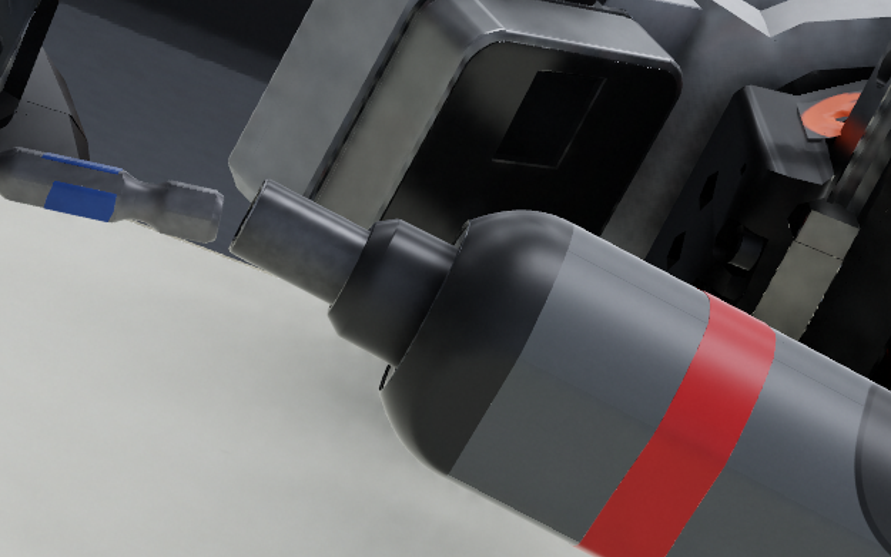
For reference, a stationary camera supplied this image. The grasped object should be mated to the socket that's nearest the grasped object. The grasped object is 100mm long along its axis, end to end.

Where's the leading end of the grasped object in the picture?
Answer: (220, 218)
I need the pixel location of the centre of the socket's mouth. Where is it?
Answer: (247, 214)
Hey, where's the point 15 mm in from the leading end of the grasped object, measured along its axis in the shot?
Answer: (99, 192)
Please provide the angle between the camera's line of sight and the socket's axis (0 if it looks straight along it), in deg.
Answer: 88 deg
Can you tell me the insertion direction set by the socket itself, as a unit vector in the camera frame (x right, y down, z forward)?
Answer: [0.88, 0.46, 0.10]
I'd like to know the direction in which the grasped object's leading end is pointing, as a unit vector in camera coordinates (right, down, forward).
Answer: [0.97, 0.21, 0.10]
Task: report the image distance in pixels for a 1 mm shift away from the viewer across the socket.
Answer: 0.3
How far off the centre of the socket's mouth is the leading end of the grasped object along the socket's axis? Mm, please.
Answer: 3 mm
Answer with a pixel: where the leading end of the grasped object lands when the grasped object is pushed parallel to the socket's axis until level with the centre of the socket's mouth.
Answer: (241, 229)
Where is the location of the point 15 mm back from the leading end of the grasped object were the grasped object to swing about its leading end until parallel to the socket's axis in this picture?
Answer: (110, 161)
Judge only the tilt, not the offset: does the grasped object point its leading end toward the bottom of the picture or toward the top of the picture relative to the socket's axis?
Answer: Up
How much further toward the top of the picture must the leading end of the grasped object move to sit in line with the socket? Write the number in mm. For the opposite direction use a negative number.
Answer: +2
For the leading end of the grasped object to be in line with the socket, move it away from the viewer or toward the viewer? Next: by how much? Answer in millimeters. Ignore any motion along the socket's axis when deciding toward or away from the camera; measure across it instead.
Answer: Hard to tell from this view: probably between 7 mm toward and 15 mm away. I'd look again from closer, or from another side.
